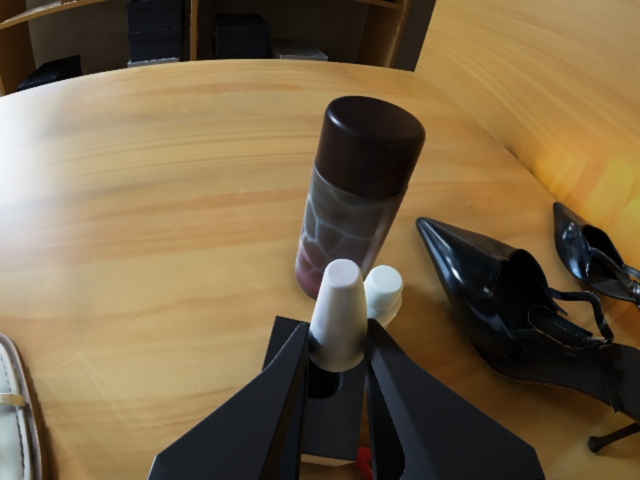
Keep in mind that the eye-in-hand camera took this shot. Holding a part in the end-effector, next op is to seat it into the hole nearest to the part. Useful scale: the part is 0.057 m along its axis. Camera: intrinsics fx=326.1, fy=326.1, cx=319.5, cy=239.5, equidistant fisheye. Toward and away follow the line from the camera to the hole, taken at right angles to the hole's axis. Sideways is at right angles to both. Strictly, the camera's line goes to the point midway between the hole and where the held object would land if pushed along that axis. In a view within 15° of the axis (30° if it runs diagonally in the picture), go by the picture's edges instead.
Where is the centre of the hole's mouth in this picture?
(316, 374)
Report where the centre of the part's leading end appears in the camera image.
(336, 345)
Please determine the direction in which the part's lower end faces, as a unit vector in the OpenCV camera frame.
[0.01, 0.60, 0.80]
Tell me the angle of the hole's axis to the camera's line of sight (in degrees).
21
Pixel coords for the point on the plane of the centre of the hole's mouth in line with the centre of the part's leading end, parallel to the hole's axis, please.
(325, 365)
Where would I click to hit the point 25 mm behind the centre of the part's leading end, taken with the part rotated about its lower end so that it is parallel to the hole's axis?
(351, 315)
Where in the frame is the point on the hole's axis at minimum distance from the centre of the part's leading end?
(325, 356)
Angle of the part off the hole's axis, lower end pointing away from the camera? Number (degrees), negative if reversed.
+10
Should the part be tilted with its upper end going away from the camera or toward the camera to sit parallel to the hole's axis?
away
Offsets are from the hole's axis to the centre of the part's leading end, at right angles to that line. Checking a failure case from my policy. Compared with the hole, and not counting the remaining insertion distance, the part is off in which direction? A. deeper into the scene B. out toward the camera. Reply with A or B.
A
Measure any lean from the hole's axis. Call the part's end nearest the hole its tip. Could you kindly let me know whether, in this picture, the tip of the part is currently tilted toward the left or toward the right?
The tip is tilted toward the right.
